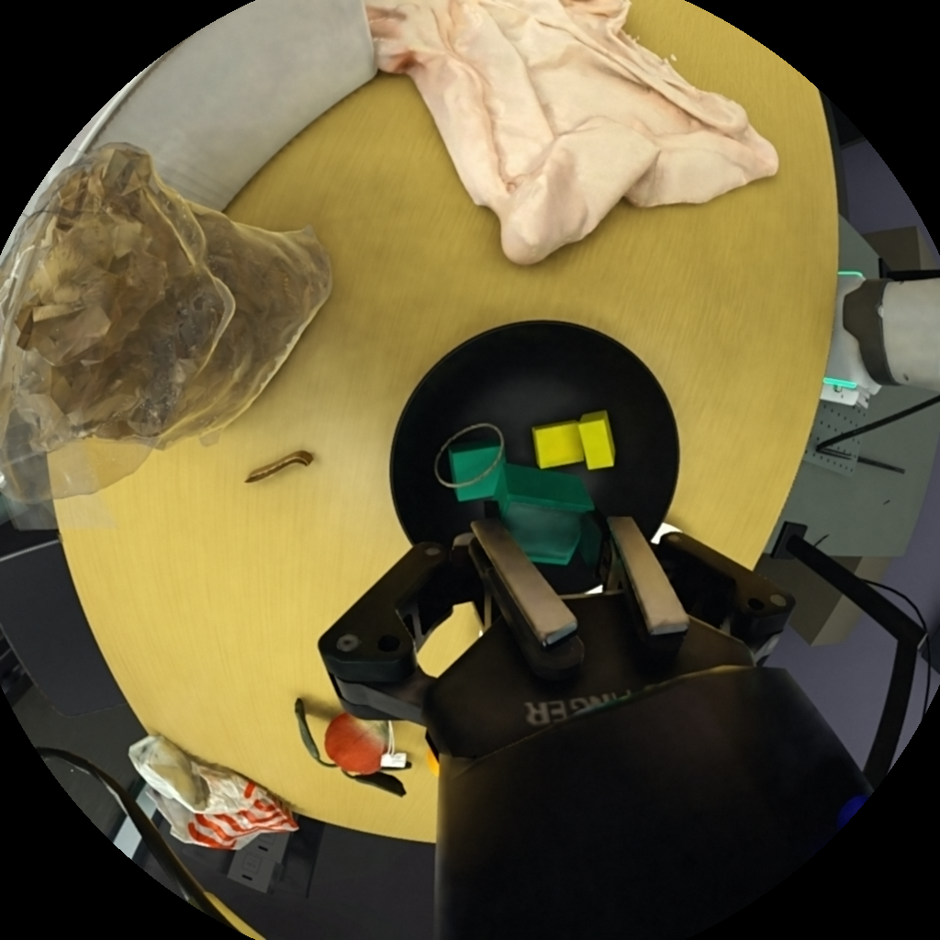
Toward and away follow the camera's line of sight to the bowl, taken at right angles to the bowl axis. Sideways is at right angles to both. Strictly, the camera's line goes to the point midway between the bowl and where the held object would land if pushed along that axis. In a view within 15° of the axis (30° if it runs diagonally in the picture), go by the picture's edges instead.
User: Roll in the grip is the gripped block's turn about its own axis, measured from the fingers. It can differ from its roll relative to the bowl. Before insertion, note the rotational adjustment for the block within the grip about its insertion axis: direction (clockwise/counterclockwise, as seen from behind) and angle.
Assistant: Counterclockwise, 12.6°
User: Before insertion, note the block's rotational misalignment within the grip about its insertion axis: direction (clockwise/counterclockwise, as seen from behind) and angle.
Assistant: Clockwise, 12.6°
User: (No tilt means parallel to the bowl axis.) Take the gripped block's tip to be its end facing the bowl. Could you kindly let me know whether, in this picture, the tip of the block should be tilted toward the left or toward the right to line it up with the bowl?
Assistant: The tip should be tilted toward the left.
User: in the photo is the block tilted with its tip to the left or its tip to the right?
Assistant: right
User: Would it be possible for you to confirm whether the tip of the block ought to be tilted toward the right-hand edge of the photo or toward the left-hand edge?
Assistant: It ought to be tilted toward the left-hand edge.
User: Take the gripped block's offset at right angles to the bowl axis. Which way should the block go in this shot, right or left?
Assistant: It should go right.
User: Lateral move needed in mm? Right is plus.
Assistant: 11.4 mm
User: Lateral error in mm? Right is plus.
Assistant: -11.4 mm
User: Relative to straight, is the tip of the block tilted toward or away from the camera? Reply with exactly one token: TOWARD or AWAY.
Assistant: TOWARD
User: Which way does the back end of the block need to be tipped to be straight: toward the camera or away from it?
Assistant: The back end needs to be tipped toward the camera.
